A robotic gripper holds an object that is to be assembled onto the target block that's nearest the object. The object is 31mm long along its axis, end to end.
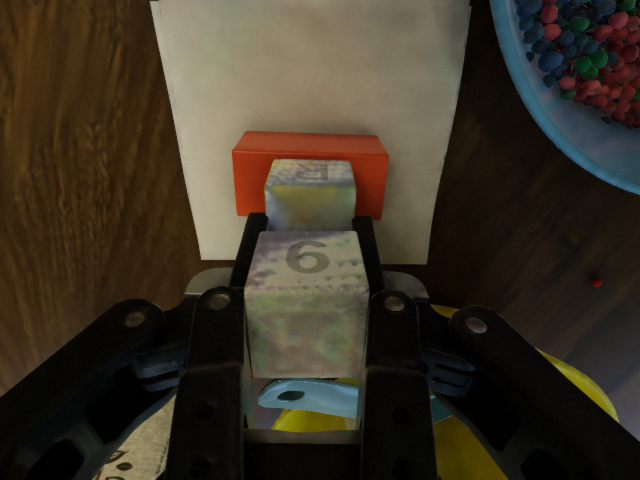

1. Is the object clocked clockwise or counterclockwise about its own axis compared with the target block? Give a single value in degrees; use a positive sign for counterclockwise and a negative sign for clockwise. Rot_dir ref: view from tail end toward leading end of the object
1
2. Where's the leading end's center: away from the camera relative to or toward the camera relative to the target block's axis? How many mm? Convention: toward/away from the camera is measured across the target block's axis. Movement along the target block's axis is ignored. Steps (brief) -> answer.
Leading end at (308, 270), target block at (309, 228)
Gap along the axis ≈ 11.5 mm
Pushed straight on, it lands at (309, 252)
Its miss has a component of 24.0 px away from the camera
Scale that way ≈ 2.56 px/mm
Offset = 24.0 / 2.56 = 9.4 mm
Answer: Away, 9.4 mm
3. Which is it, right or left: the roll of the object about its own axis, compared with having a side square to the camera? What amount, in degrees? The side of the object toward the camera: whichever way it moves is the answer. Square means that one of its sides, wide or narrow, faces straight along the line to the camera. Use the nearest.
Left, 1°
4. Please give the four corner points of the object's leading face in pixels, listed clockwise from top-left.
(259, 229), (357, 229), (352, 307), (264, 307)
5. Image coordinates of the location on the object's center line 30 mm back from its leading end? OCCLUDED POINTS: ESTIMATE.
(307, 337)
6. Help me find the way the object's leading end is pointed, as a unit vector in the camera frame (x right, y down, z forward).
[-0.01, -0.48, 0.88]
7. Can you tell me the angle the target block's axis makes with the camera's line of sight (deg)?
27°
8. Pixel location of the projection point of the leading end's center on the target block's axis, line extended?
(309, 245)
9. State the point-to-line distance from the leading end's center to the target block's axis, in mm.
9.4 mm
